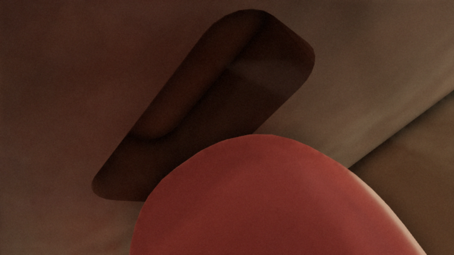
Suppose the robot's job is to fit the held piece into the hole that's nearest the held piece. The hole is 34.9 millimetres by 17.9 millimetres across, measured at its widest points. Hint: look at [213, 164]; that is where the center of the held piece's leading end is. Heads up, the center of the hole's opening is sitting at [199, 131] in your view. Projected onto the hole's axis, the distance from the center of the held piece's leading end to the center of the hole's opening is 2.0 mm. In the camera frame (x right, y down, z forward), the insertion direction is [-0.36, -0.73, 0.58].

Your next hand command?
Tilt the held piece's back end 9° towards the camera, pivoting on its leading end. Twist it 10° counterclockwise, as seen from its back end. Shift the held piece 6.2 mm towards the camera. Then slide it straight in.
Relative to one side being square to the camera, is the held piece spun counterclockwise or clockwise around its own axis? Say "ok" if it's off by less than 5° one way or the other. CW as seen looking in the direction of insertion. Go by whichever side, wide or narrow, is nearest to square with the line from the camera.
Counterclockwise
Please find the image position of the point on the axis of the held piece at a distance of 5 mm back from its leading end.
[226, 195]
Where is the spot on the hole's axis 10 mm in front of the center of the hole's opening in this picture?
[225, 194]
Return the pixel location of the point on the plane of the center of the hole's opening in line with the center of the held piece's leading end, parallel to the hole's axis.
[208, 153]
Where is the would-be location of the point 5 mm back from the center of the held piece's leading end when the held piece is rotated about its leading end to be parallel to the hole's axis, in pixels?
[225, 193]
